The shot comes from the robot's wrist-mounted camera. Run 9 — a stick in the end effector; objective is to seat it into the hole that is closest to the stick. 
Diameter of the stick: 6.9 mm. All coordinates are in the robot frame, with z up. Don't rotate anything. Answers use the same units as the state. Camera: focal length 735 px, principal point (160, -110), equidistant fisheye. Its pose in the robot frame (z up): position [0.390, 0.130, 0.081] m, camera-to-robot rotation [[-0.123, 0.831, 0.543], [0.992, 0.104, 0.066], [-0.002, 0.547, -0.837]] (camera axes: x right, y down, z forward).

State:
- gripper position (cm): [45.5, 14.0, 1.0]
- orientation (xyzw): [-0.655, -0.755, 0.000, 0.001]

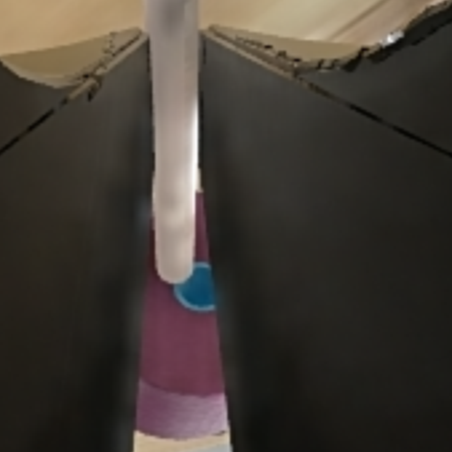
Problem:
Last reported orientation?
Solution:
[-0.655, -0.755, 0.000, 0.001]
